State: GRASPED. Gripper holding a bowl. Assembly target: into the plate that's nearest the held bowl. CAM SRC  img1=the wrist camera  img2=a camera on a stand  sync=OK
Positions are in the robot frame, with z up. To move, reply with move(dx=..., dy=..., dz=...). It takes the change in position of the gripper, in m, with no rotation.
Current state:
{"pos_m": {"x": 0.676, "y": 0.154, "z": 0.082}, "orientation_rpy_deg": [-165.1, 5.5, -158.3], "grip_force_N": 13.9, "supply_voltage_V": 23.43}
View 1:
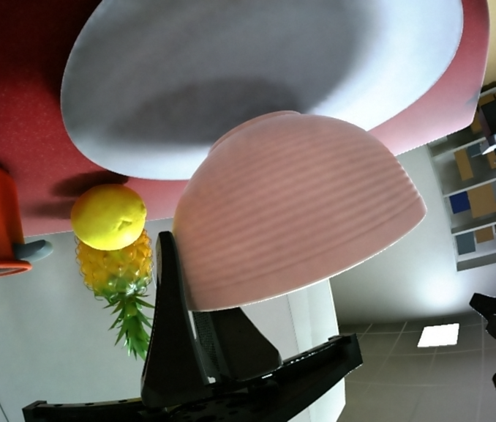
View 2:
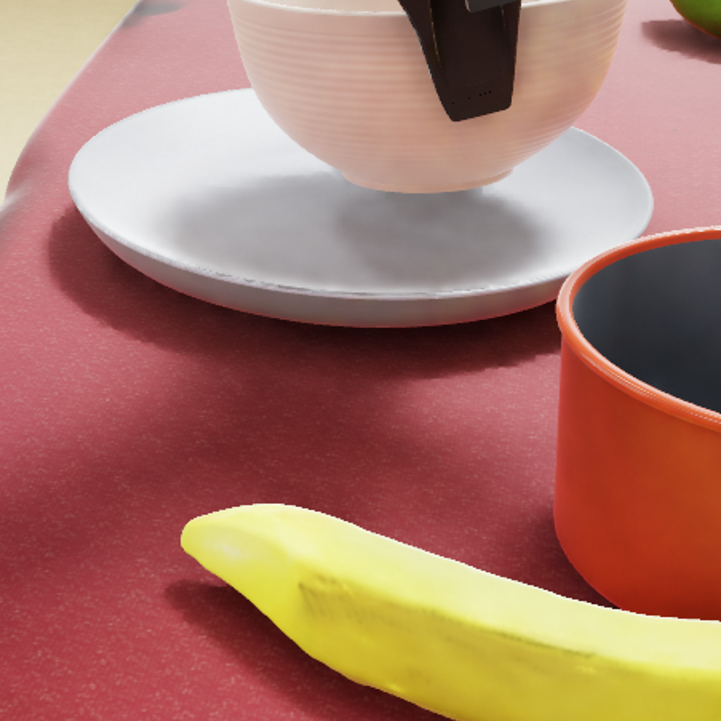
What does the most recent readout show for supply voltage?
23.43 V
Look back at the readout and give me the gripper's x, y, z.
{"x": 0.676, "y": 0.154, "z": 0.082}
